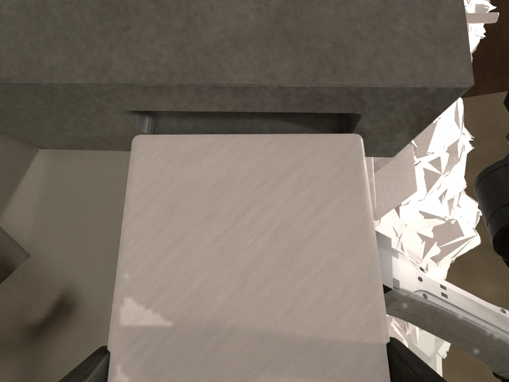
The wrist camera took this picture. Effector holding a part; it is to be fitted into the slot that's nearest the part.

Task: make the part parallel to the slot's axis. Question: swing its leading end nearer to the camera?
yes
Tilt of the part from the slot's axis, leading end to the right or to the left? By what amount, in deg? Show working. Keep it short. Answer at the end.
Leading end at (248, 142)
50 mm back along its center line: (249, 276)
If it were straight, that would be at (240, 276)
The difference has a component of 9.1 px to the right
At about 2.91 px/mm, that's 9.1 / 2.91 = 3.1 mm
Its rear end leans asin(3.1 / 50) = 4° that way, so its leading end points to the left
So: left, 4°
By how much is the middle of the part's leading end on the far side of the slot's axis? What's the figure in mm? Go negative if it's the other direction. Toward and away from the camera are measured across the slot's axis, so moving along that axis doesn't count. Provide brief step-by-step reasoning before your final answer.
Leading end at (248, 142), slot at (241, 125)
Gap along the axis ≈ 7.2 mm
Pushed straight in, it lands at (249, 125)
Its miss has a component of 0.3 px nearer to the camera
Scale that way ≈ 1.11 px/mm
Offset = 0.3 / 1.11 = 0.3 mm
So: -0.3
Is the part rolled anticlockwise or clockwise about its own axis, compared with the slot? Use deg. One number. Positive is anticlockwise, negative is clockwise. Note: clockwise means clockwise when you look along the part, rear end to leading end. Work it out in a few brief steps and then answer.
Across its leading end, its midline runs from (140, 143) to (354, 141)
Matched to the slot, that would run from (144, 147) to (357, 137)
So it's rolled about 5° clockwise
So: -5
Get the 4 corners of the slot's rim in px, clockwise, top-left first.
(120, 110), (363, 113), (349, 138), (145, 134)
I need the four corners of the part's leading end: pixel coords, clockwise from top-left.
(132, 132), (362, 131), (348, 151), (147, 152)
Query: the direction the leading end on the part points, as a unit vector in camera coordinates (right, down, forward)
[-0.01, -0.95, 0.30]
